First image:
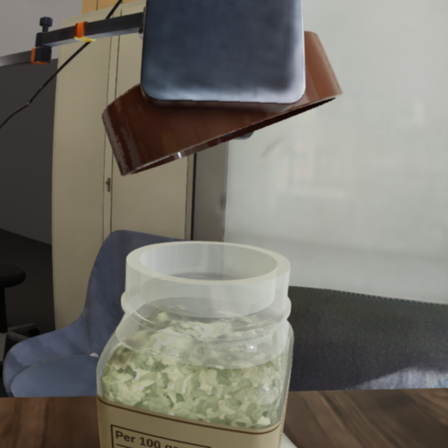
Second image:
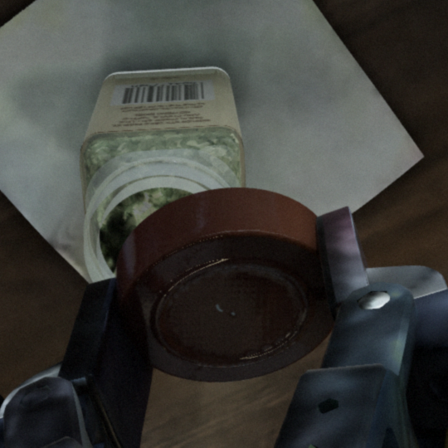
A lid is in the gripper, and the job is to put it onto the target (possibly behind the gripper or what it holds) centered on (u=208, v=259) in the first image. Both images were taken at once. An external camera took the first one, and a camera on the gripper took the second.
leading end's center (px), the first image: (233, 136)
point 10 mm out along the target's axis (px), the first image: (210, 217)
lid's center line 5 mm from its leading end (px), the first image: (224, 112)
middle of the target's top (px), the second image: (164, 251)
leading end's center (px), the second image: (225, 268)
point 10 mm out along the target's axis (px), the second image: (164, 268)
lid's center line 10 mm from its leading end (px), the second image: (232, 305)
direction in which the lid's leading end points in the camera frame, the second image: [-0.13, -0.68, 0.73]
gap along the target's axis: 28.2 mm
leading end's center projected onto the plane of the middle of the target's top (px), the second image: (220, 219)
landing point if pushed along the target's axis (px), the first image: (226, 279)
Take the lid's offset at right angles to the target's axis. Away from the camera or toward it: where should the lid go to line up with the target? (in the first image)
Away from it
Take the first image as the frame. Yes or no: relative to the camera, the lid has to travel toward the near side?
No
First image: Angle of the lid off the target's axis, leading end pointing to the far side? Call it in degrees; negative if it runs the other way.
-1.1
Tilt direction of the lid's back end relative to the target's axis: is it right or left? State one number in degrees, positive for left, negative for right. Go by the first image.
23.0
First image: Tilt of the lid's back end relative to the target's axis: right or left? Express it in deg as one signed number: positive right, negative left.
-23.0
